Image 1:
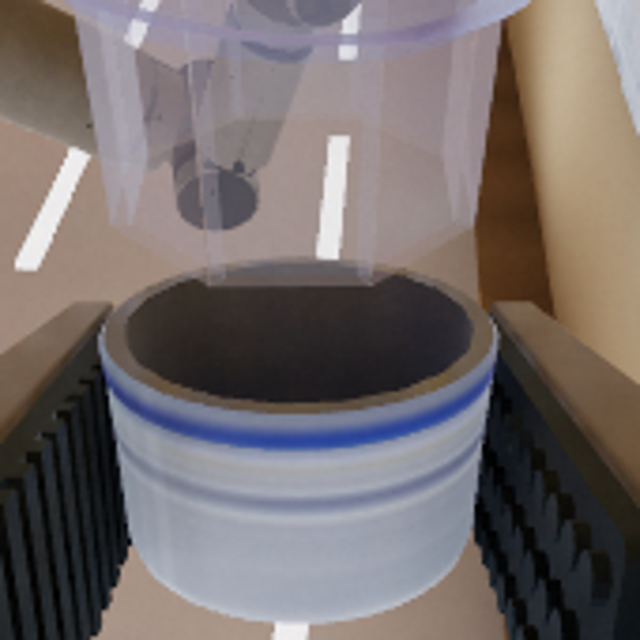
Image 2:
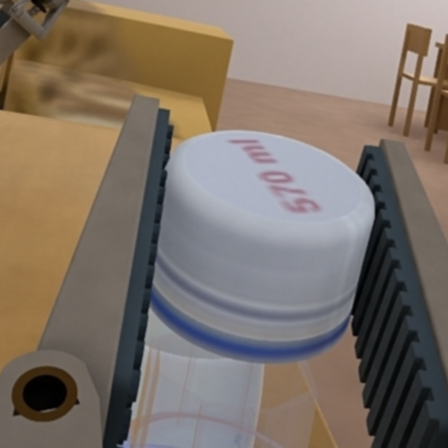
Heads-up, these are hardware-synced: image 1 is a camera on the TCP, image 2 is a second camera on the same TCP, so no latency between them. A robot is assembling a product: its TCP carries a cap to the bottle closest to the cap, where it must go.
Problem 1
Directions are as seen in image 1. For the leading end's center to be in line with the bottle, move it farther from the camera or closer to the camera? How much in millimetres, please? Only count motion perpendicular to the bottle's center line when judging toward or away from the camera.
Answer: 0.2 mm farther
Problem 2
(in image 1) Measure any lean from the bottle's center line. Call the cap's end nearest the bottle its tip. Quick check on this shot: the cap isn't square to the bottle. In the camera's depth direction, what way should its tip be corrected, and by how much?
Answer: Toward the camera, 12.3°
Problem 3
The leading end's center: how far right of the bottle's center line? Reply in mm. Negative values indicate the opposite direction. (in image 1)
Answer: 0.1
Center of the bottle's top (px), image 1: (295, 189)
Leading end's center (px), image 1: (298, 323)
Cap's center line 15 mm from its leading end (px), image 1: (300, 473)
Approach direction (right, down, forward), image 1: [-0.01, -0.65, -0.76]
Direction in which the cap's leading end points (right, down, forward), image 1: [-0.01, -0.80, -0.60]
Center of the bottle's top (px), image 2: (231, 365)
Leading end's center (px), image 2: (245, 291)
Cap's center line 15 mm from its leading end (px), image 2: (265, 207)
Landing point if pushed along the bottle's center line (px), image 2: (231, 365)
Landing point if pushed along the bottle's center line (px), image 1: (296, 190)
